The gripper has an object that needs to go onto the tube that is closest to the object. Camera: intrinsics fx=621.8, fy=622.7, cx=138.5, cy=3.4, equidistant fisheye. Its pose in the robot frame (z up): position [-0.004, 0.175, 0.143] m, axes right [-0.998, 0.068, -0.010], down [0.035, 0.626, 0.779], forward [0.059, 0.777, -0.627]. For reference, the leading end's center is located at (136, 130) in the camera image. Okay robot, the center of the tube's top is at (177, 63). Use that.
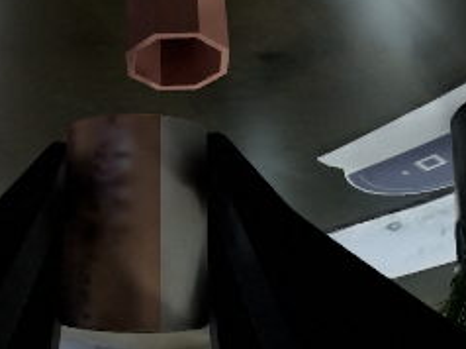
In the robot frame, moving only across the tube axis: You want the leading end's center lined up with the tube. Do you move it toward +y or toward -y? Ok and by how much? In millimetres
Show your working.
Move to the right ≈ 7.7 mm, along [-1.00, 0.04, 0.00]
Move away from the viewer ≈ -2.9 mm, along [0.04, 1.00, 0.00]
y: 7.7 × 0.04 + -2.9 × 1.0 = -2.6 mm
Final answer: 2.6 mm -y

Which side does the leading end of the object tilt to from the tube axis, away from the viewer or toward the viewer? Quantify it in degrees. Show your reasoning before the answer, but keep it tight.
If it were straight, the object would be seen about 63° from end-on
It's seen about 77° from end-on
Its back end leans 77 - 63 = 14° away from the viewer, so its leading end points toward the viewer
Final answer: 14° toward

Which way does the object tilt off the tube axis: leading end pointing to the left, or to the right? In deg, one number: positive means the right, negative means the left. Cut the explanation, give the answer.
1

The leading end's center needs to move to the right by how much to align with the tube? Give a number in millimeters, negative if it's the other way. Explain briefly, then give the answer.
Leading end at (136, 130), tube at (177, 63)
Gap along the axis ≈ 12.8 mm
Pushed straight on, it lands at (137, 71)
Its miss has a component of 40.2 px to the left
Scale that way ≈ 5.19 px/mm
Offset = 40.2 / 5.19 = 7.7 mm
Final answer: 7.7

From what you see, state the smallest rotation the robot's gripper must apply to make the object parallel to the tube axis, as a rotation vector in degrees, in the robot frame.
[14, -1, 0]

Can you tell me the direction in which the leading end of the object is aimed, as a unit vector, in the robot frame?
[-0.02, -0.25, -0.97]

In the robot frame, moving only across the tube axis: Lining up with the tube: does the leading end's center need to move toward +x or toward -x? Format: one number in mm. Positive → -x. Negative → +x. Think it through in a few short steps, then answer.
Move to the right ≈ 7.7 mm, along [-1.00, 0.04, 0.00]
Move away from the viewer ≈ -2.9 mm, along [0.04, 1.00, 0.00]
x: 7.7 × -1.0 + -2.9 × 0.04 = -7.8 mm
Final answer: 7.8

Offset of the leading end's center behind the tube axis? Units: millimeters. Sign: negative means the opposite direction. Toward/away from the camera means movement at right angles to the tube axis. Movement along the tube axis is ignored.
2.9

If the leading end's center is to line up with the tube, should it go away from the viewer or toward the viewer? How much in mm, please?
2.9 mm toward
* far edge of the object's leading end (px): (139, 144)
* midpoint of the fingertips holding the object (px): (137, 164)
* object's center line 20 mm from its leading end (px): (135, 239)
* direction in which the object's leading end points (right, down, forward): [0.01, -0.91, 0.41]
